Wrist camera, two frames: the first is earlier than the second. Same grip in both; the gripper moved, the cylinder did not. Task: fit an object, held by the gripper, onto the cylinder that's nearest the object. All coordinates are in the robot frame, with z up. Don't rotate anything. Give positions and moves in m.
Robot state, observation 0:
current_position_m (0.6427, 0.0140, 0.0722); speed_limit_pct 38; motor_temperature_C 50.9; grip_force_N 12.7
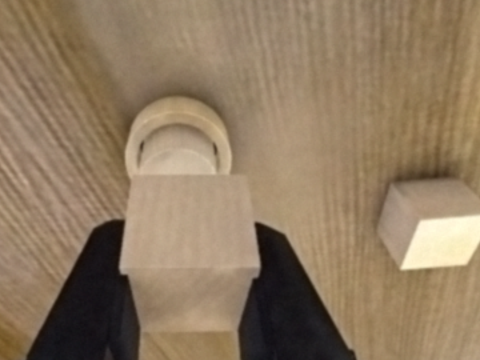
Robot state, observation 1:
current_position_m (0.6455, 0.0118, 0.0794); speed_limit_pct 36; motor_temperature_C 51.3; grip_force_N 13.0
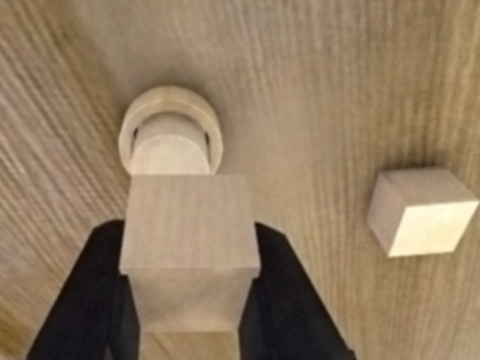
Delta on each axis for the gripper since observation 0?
(0.0028, -0.0022, 0.0072)
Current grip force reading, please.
13.0 N
